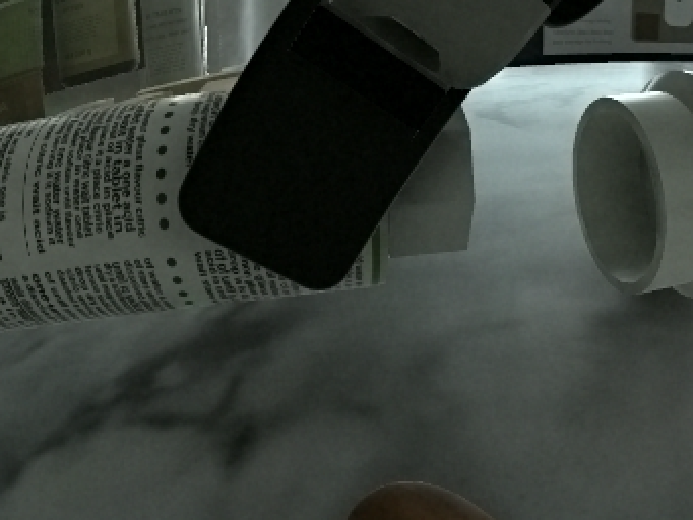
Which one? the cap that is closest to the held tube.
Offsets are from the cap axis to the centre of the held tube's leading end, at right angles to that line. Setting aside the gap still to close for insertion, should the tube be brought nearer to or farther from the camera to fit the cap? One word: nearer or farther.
nearer
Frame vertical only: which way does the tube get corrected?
Toward the bottom
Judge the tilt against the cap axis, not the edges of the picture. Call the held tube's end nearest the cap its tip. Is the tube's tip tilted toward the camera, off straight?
No.
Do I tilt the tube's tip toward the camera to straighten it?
Yes.
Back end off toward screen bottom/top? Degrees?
Toward screen top, 6°
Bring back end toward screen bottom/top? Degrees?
Toward screen bottom, 6°
